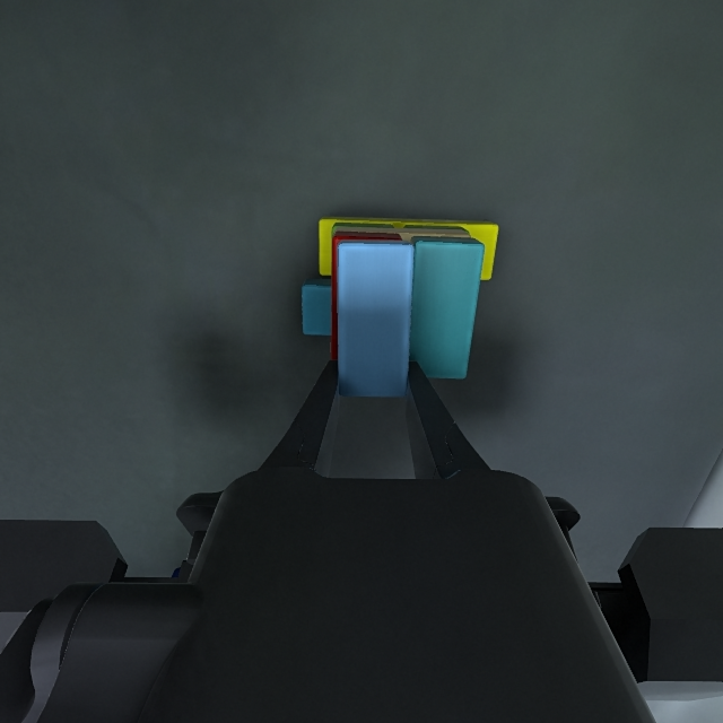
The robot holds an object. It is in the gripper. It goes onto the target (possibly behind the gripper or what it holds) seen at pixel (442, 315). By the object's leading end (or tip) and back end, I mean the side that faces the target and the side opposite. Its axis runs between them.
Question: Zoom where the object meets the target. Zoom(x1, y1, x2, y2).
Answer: zoom(260, 170, 600, 510)
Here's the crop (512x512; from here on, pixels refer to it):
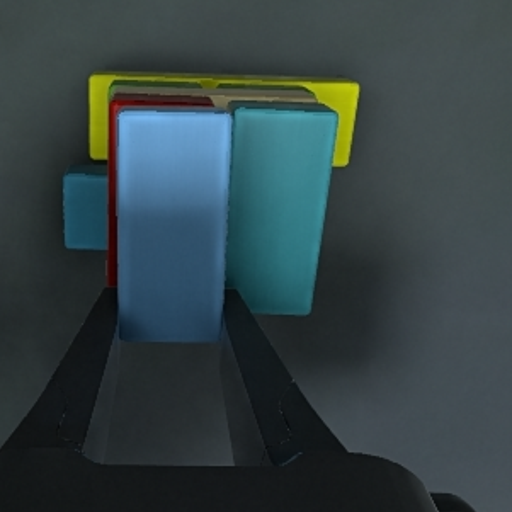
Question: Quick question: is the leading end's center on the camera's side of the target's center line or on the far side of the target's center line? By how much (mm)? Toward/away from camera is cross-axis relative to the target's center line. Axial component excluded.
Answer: Camera's side, 10 mm
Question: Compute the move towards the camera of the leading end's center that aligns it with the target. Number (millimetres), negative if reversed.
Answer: -10
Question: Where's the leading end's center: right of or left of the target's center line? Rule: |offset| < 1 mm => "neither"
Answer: Left
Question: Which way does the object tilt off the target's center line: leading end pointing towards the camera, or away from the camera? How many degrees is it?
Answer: Away, 4 degrees
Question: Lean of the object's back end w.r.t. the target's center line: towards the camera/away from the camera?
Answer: Towards
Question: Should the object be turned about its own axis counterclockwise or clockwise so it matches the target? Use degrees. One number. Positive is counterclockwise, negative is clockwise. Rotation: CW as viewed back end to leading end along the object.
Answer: -1
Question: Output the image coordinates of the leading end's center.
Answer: (170, 218)
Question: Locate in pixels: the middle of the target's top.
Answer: (274, 219)
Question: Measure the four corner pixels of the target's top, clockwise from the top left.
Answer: (232, 107), (342, 110), (312, 317), (215, 314)
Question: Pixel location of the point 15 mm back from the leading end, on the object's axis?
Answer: (172, 233)
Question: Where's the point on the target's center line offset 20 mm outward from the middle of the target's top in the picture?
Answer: (289, 246)
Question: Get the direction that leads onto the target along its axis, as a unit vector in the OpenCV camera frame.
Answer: [0.00, -0.40, 0.91]
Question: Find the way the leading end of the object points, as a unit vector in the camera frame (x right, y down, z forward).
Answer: [0.00, -0.33, 0.94]
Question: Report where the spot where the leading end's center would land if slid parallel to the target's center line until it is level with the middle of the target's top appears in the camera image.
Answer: (170, 215)
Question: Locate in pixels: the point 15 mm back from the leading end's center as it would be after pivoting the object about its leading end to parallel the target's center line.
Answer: (172, 238)
